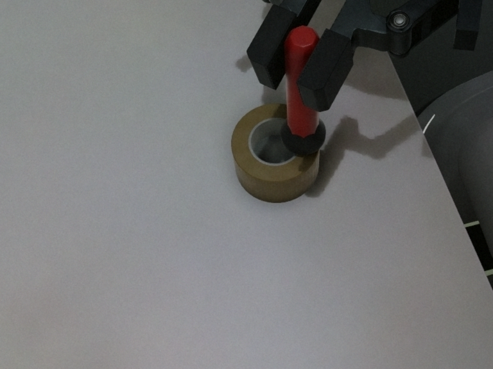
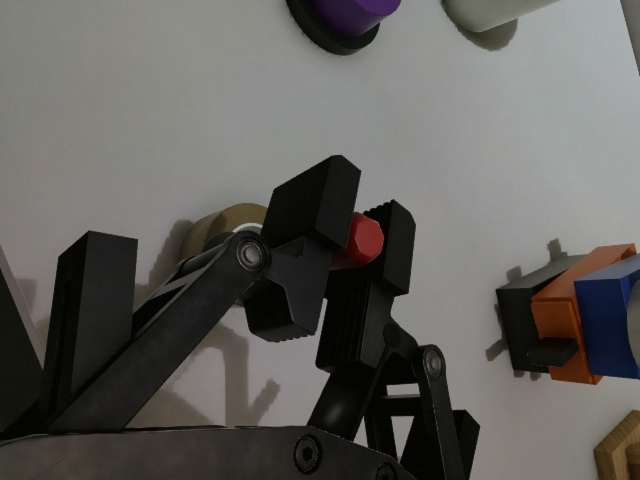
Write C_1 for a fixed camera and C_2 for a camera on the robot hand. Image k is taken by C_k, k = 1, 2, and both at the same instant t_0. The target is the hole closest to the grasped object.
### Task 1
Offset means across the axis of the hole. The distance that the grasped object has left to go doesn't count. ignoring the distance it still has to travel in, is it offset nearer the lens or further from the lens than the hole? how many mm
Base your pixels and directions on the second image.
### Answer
nearer the lens, 10.1 mm
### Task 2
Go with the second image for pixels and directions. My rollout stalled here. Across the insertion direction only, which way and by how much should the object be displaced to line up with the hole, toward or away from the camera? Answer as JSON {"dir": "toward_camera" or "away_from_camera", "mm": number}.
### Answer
{"dir": "away_from_camera", "mm": 10.1}
